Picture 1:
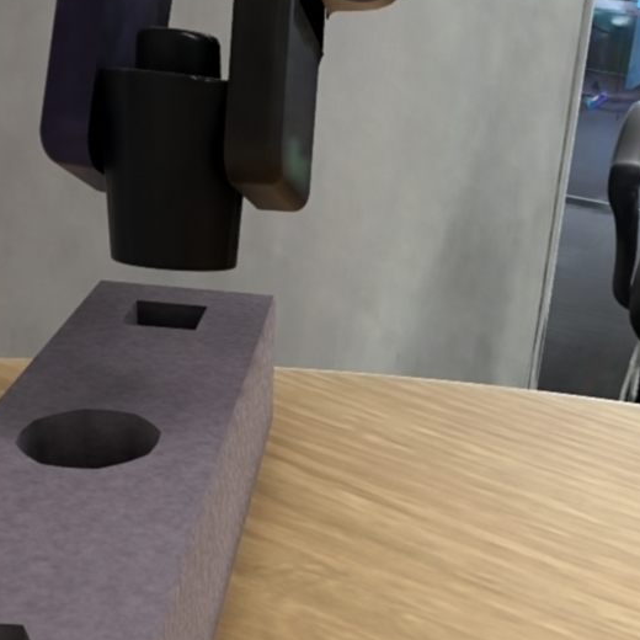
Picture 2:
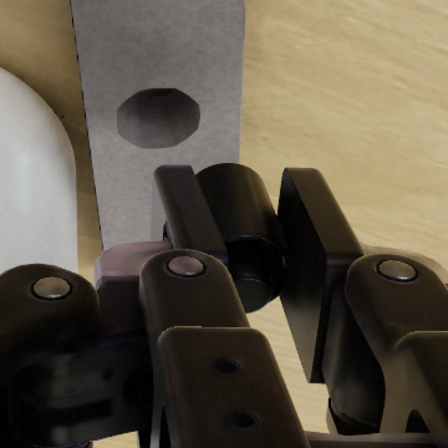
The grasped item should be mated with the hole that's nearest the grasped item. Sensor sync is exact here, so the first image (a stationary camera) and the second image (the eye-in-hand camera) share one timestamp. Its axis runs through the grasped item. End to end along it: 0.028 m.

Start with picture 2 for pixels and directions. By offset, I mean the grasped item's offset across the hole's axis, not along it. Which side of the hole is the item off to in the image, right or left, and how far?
Right, 11.3 mm

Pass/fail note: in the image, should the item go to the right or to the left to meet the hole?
To the left

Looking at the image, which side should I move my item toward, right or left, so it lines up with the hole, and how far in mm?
Left, 11.3 mm

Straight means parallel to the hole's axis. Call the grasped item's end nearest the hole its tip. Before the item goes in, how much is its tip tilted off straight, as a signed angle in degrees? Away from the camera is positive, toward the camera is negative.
+10.8°

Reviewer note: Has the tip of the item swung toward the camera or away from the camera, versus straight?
The tip has swung 10.8° away from the camera.

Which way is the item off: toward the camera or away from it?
Toward the camera, 1.6 mm.

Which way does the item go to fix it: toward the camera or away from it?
Away from the camera, 1.6 mm.
